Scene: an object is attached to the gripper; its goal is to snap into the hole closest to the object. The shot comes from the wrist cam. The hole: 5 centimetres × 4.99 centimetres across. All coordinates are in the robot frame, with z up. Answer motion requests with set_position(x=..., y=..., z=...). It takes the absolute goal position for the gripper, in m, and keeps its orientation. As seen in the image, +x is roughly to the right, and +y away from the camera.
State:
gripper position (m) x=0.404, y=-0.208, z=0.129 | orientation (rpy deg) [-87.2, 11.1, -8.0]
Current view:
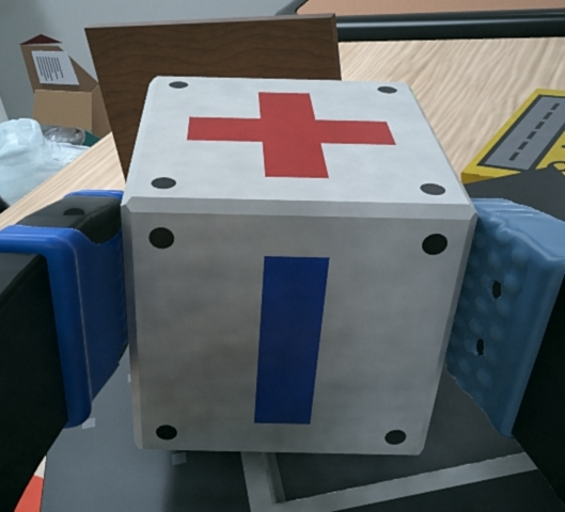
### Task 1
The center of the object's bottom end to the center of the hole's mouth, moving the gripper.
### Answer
set_position(x=0.424, y=-0.212, z=0.124)
